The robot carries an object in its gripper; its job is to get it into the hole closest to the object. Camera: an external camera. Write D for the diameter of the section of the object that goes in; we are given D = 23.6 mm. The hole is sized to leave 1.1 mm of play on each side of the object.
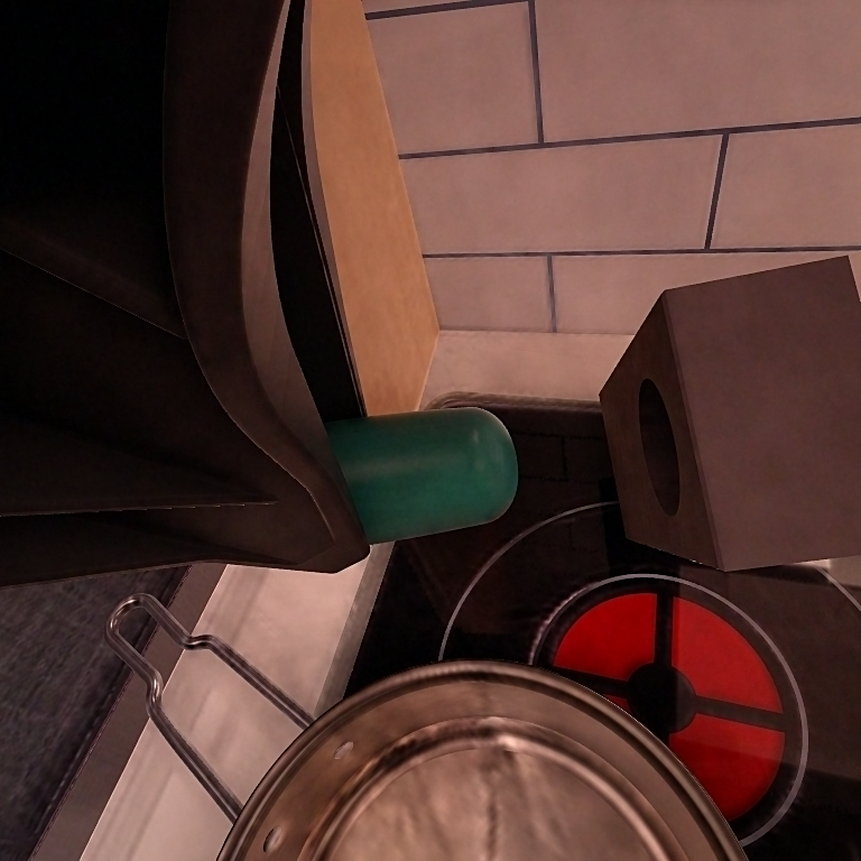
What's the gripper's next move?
Swing the object's back end 3 deg closer to the camera, pivoting on its leading end. Move the object 2 mm down in the image. Then guide it straight in.
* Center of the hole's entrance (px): (657, 447)
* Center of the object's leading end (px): (516, 458)
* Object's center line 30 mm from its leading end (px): (368, 481)
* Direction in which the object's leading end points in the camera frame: [0.97, -0.16, -0.20]
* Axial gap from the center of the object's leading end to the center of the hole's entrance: 26 mm
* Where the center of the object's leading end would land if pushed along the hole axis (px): (655, 437)
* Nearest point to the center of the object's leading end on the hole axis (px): (518, 468)
